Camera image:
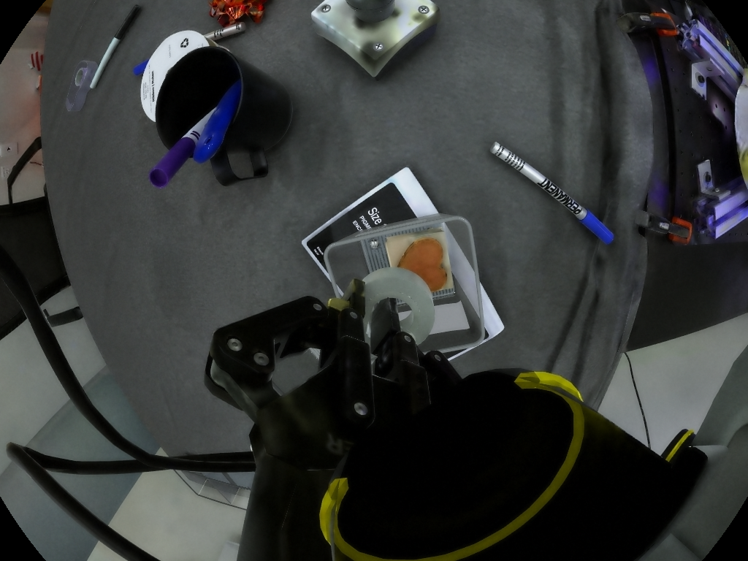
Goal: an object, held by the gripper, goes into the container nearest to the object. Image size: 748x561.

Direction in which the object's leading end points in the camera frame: [0.10, -0.37, 0.92]
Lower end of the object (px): [393, 304]
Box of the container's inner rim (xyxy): [323, 217, 483, 363]
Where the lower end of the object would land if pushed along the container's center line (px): [393, 302]
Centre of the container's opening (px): [409, 299]
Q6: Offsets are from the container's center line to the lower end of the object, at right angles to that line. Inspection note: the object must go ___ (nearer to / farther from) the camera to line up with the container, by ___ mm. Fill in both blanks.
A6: Nearer to, 2.8 mm
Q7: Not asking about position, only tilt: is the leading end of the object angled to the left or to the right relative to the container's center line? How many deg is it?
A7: 0°
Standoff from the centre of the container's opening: 2.7 mm
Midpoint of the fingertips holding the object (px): [367, 299]
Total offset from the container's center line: 11.1 mm
